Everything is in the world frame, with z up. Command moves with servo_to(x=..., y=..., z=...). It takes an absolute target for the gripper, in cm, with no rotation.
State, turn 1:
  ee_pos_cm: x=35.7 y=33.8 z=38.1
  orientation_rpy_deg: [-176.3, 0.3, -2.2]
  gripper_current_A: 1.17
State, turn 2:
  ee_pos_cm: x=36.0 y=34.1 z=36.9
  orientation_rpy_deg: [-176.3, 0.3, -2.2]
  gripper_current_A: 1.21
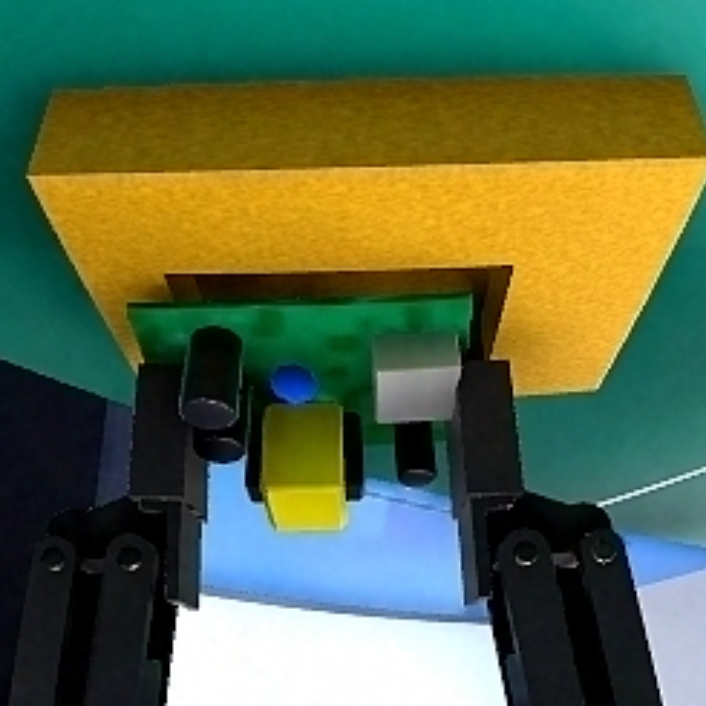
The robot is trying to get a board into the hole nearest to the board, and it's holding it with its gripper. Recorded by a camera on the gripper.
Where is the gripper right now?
x=36.0 y=34.1 z=36.9

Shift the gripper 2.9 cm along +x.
servo_to(x=38.9, y=34.1, z=36.9)
